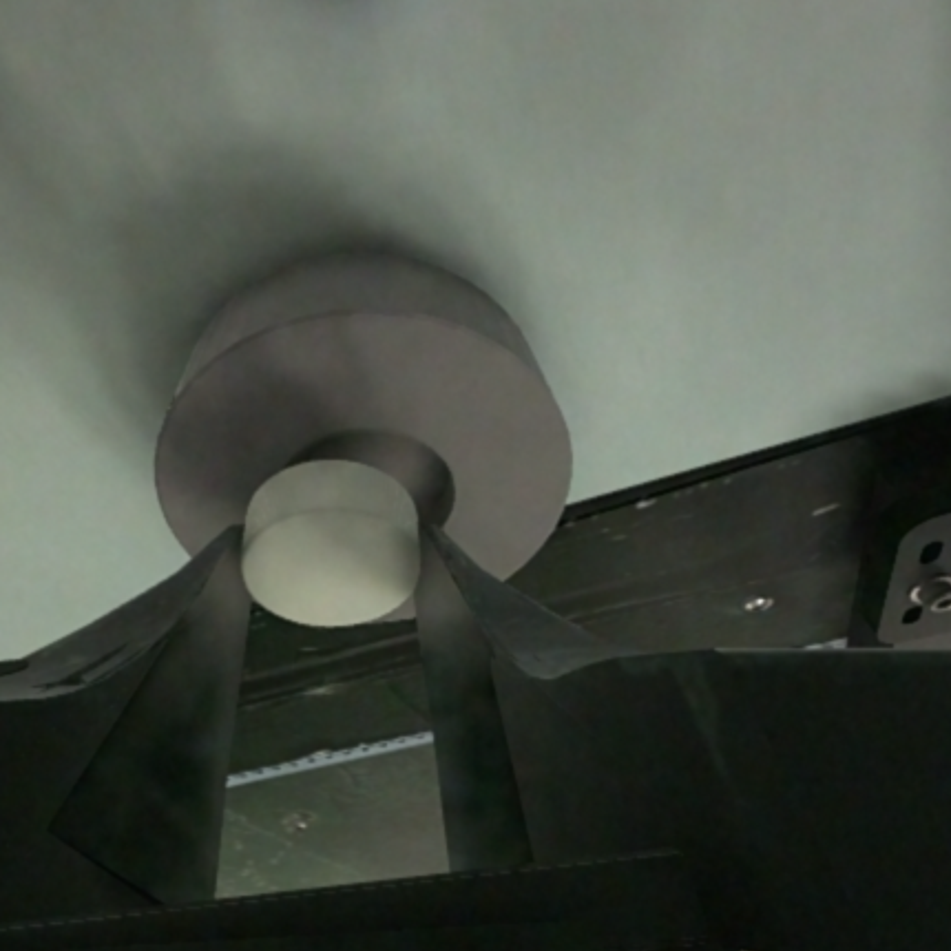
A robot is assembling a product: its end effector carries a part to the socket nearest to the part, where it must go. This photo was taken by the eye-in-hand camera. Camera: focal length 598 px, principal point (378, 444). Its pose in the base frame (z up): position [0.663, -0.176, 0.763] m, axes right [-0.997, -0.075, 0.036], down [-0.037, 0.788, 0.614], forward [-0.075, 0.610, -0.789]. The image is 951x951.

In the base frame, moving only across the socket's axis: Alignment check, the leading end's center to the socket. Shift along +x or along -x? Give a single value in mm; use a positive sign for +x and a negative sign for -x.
-8.5
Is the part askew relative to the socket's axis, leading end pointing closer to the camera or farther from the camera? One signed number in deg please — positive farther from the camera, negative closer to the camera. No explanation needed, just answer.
0
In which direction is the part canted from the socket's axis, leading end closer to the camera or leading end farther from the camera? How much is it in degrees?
0°
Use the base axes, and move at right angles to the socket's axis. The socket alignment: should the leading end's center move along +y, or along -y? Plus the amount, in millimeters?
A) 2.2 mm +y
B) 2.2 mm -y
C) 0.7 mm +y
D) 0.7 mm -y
B
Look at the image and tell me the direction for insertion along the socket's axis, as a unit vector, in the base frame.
[0.00, 0.00, -1.00]
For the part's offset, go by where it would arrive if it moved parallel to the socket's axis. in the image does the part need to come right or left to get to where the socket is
right
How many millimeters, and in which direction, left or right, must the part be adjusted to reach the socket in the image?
8.6 mm, right
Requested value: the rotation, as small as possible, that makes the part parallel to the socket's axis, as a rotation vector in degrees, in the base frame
[0, 0, 0]
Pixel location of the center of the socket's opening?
(366, 500)
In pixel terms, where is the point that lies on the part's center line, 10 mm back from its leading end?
(331, 555)
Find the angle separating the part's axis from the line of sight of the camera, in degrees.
46
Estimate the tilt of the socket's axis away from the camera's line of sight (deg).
43
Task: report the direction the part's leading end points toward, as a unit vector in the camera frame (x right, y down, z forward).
[-0.04, -0.61, 0.79]
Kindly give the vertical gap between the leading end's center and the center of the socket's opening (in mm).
7.1
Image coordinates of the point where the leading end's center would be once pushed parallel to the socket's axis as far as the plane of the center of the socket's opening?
(333, 505)
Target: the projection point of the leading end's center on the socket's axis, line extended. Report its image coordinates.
(366, 519)
